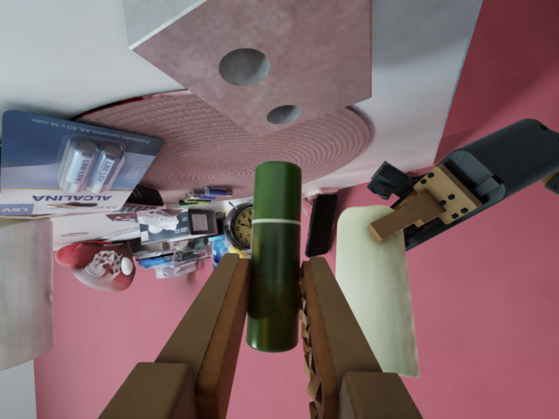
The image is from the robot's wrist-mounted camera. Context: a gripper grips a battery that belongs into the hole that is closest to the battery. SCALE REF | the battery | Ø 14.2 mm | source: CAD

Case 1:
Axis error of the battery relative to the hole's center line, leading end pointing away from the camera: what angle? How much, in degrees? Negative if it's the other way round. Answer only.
+4

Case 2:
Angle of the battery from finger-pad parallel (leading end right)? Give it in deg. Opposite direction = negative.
0

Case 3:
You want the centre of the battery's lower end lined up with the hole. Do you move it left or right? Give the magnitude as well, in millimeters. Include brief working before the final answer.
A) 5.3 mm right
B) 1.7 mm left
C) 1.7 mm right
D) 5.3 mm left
Leading end at [278, 164], hole at [244, 69]
Gap along the axis ≈ 32.6 mm
Pushed straight in, it lands at [261, 66]
Its miss has a component of 16.7 px right
Scale that way ≈ 3.13 px/mm
Offset = 16.7 / 3.13 = 5.3 mm
So: D

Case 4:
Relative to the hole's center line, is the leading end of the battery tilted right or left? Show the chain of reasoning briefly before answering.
Leading end at [278, 164]
50 mm back along its center line: [272, 342]
If it were straight, that would be at [308, 334]
The difference has a component of 37.1 px left
At about 3.65 px/mm, that's 37.1 / 3.65 = 10.2 mm
Its rear end leans asin(10.2 / 50) = 12° that way, so its leading end points right
So: Right

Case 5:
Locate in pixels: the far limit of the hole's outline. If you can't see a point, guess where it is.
[248, 85]

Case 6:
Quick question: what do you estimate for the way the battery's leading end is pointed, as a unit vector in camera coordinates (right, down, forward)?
[0.03, -0.98, 0.18]

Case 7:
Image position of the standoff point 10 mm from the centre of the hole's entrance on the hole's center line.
[249, 98]
